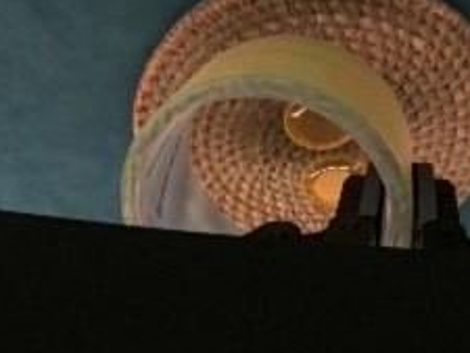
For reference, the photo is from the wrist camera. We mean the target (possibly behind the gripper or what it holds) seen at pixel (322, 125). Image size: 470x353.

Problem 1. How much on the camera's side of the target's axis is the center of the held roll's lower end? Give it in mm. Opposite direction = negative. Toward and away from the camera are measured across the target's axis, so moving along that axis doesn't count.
3.6
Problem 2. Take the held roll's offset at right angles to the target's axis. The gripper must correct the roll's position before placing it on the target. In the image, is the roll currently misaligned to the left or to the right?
To the left
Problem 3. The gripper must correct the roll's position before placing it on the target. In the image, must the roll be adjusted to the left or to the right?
To the right
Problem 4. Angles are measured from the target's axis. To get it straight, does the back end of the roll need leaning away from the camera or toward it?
Away from the camera
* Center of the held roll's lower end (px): (289, 153)
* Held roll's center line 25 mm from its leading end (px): (277, 182)
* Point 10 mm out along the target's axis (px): (323, 141)
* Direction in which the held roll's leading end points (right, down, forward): [0.16, -0.35, 0.92]
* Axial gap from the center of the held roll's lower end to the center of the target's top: 20.9 mm
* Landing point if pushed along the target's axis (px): (290, 119)
